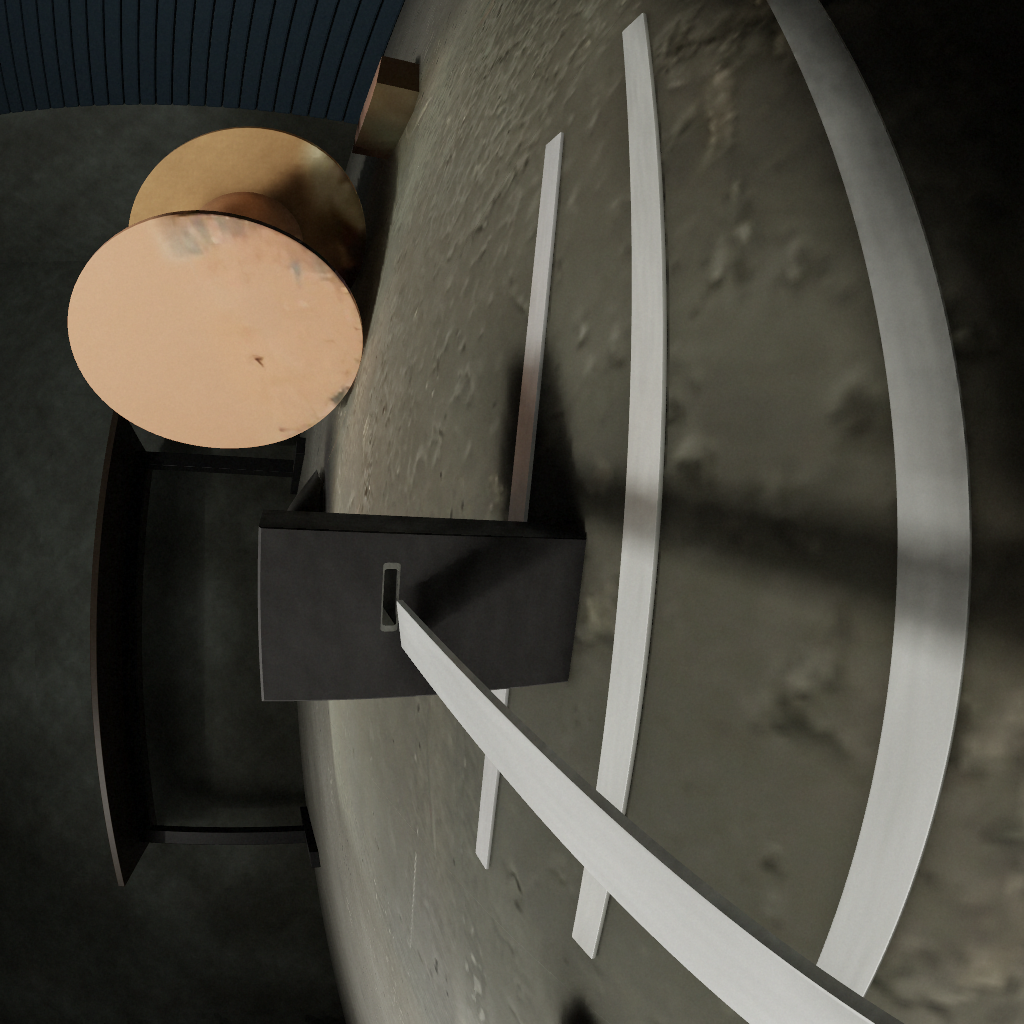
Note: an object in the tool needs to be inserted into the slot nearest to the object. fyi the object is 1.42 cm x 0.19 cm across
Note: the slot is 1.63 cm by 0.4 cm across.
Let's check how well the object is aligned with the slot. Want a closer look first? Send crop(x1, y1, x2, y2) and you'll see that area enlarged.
crop(320, 540, 470, 690)
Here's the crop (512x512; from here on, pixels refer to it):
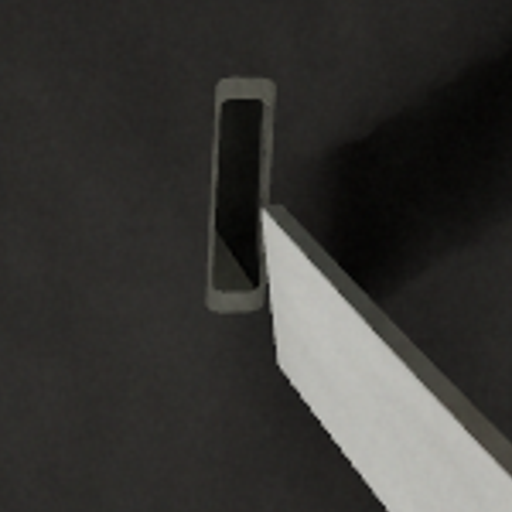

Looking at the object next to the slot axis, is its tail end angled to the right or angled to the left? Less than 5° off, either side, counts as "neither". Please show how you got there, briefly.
Leading end at [280, 287]
20 mm back along its center line: [354, 376]
If it were straight, that would be at [346, 376]
The difference has a component of 8.3 px to the right
At about 13.6 px/mm, that's 8.3 / 13.6 = 0.6 mm
Its tail end leans asin(0.6 / 20) = 2° that way, so its leading end points to the left
=> neither

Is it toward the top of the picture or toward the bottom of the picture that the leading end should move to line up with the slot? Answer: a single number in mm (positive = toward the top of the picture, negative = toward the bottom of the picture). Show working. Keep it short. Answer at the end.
Leading end at [280, 287], slot at [240, 196]
Gap along the axis ≈ 2.2 mm
Pushed straight in, it lands at [274, 278]
Its miss has a component of 85.3 px toward the bottom of the picture
Scale that way ≈ 11.6 px/mm
Offset = 85.3 / 11.6 = 7.4 mm
=> 7.4

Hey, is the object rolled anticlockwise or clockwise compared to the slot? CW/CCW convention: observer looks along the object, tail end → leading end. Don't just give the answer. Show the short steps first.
Across its leading end, its midline runs from [269, 289] to [292, 285]
Matched to the slot, that would run from [269, 287] to [292, 286]
So it's rolled about 9° anticlockwise
=> anticlockwise

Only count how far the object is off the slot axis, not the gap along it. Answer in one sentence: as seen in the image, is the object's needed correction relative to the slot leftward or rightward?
Its needed correction is leftward.

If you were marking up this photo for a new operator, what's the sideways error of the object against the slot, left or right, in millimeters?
Right, 2.5 mm

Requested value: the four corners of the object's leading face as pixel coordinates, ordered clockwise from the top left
[260, 206], [283, 203], [300, 364], [278, 368]

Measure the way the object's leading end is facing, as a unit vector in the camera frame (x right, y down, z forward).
[-0.45, -0.13, 0.88]
